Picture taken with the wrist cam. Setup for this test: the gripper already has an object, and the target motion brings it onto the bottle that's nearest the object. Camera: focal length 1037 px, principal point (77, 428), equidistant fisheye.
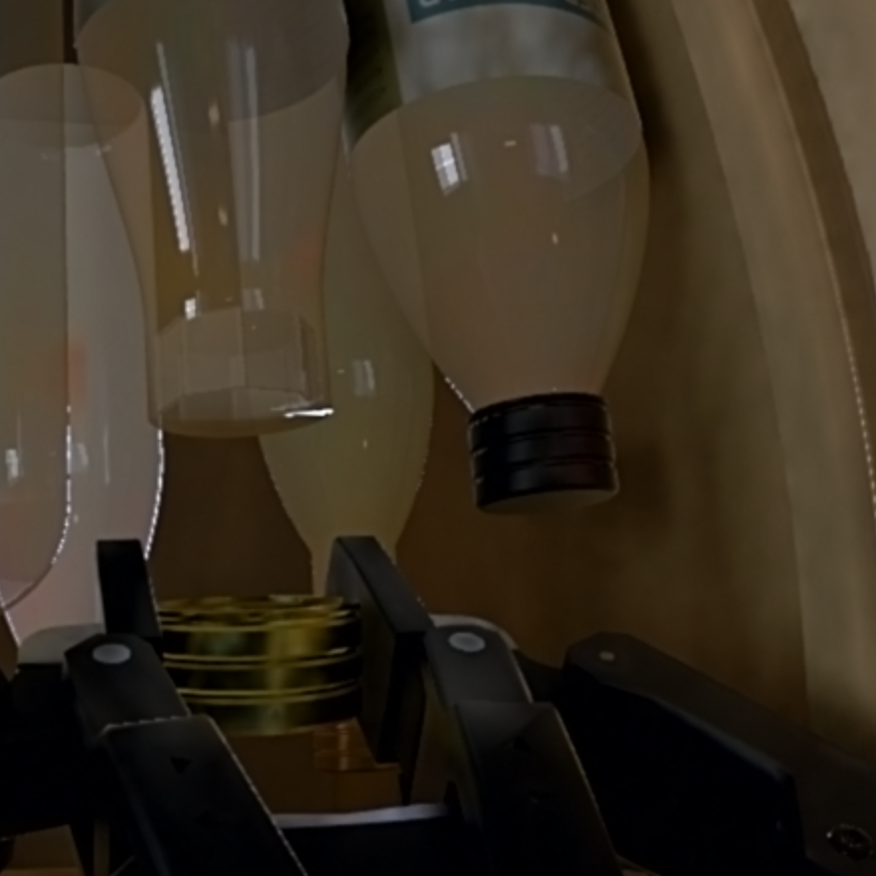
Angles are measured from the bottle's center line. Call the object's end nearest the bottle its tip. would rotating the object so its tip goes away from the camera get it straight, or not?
yes
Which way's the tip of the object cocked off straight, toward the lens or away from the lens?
Toward
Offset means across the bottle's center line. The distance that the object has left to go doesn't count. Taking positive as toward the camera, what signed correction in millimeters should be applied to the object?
-15 mm
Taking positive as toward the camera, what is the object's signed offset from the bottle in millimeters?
+15 mm
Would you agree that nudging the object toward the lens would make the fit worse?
Yes
